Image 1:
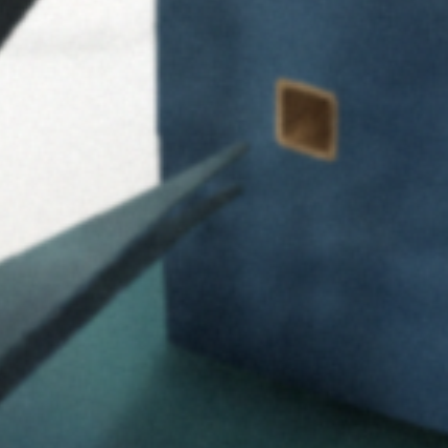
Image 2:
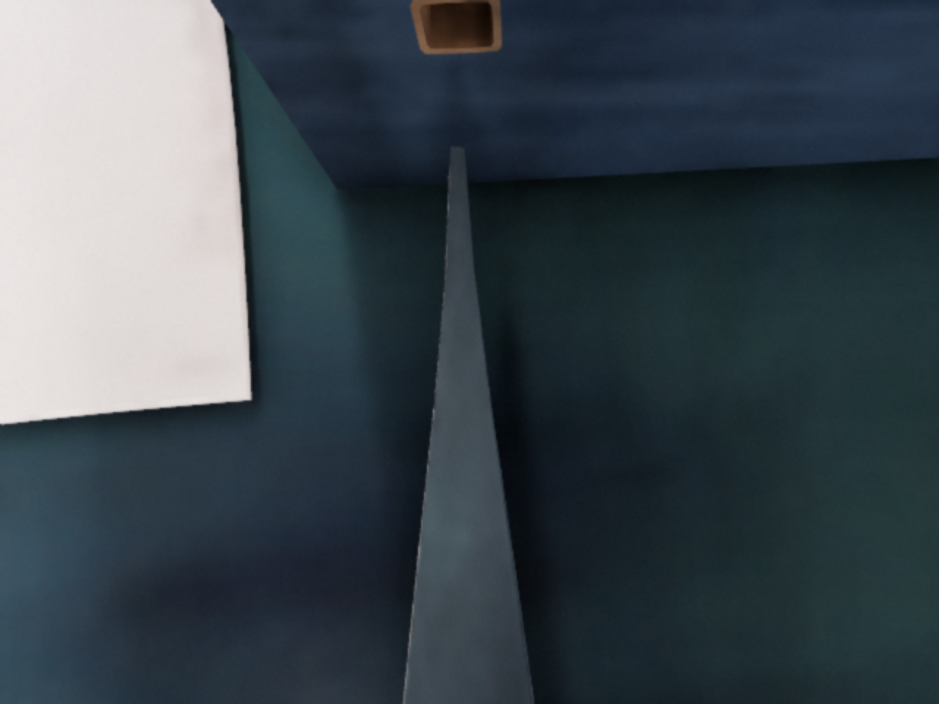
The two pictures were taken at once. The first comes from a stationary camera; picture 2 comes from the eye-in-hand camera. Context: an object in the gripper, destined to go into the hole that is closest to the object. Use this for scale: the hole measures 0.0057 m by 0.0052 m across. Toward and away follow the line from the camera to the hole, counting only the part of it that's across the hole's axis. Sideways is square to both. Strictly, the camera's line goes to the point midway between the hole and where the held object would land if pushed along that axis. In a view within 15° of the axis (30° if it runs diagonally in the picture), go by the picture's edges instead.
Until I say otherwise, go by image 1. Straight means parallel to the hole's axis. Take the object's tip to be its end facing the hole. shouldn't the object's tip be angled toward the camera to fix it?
yes

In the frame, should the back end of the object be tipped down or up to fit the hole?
down

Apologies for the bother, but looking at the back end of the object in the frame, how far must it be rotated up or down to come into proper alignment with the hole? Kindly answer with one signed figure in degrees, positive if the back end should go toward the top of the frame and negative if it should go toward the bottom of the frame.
-4°

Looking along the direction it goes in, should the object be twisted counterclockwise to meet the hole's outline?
Yes.

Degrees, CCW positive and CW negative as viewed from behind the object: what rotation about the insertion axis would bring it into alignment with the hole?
7°

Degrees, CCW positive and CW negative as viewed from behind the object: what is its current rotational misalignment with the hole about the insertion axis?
-7°
